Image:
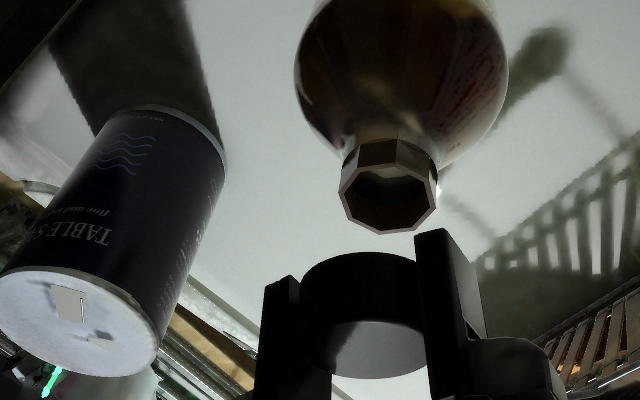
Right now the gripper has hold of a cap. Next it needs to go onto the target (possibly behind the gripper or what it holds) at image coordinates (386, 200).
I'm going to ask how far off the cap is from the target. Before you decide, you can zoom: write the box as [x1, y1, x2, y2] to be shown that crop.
[240, 130, 510, 400]
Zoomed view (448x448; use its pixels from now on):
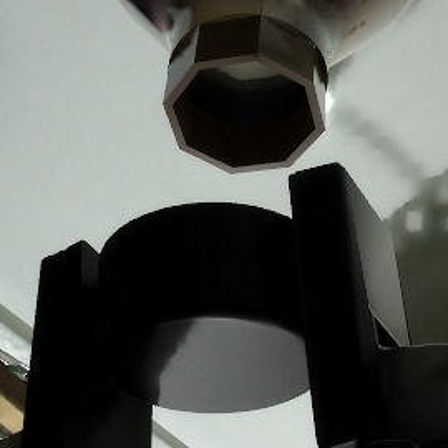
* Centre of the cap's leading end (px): [211, 264]
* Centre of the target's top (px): [243, 117]
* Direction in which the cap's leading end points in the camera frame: [0.03, -0.77, 0.63]
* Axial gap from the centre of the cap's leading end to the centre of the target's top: 28.2 mm
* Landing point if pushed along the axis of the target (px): [226, 127]
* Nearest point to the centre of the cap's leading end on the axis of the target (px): [230, 255]

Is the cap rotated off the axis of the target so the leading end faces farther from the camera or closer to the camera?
Closer

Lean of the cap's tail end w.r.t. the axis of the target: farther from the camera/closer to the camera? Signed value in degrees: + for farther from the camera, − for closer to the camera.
8.7

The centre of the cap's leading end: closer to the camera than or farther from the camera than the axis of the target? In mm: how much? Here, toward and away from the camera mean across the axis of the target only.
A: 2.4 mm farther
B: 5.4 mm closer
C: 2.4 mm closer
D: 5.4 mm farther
A

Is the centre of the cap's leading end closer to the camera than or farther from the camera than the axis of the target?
Farther
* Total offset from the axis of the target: 3.4 mm
